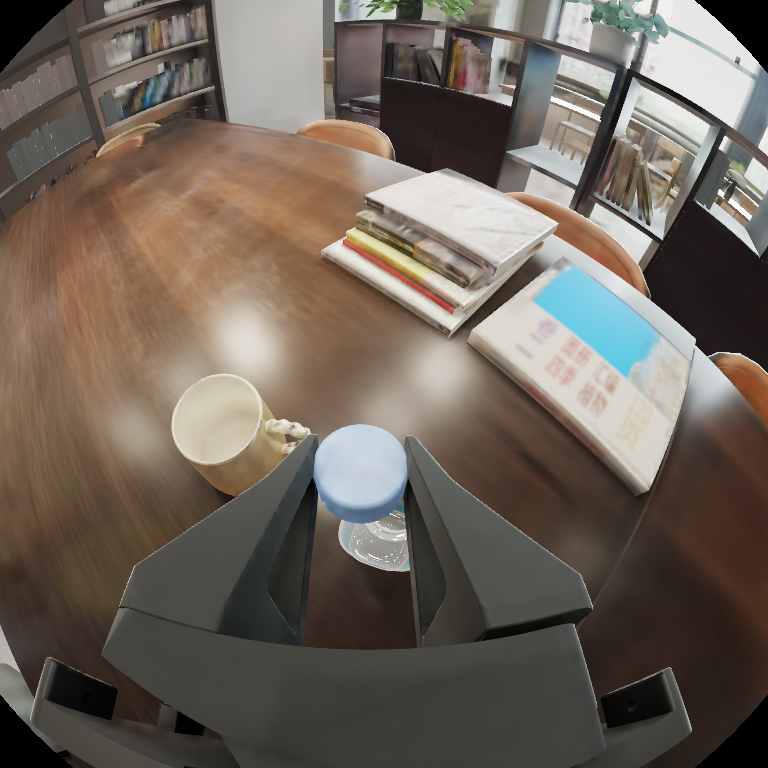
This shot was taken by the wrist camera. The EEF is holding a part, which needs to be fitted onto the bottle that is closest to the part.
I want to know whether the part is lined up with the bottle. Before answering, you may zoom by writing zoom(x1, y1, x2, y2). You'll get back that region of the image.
zoom(270, 430, 480, 640)
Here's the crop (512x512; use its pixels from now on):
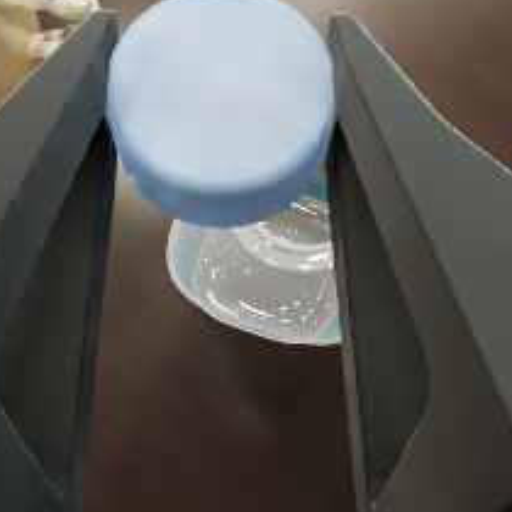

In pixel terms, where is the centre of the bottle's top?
(309, 177)

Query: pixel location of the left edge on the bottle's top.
(237, 177)

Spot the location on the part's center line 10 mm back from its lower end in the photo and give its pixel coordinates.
(221, 99)

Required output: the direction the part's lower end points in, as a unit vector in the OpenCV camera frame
[-0.05, 0.63, 0.77]

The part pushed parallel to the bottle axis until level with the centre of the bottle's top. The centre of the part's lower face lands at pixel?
(225, 180)

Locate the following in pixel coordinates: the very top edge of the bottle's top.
(308, 109)

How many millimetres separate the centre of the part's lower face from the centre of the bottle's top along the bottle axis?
Unclear from nearly end-on: roughly 28 to 45 mm. A side view would settle it.

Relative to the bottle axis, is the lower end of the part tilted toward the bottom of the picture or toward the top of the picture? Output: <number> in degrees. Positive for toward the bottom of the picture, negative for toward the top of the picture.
7

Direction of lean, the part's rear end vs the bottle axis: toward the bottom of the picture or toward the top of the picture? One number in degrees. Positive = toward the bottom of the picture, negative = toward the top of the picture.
-7

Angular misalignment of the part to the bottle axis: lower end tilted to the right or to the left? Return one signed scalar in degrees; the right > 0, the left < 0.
0
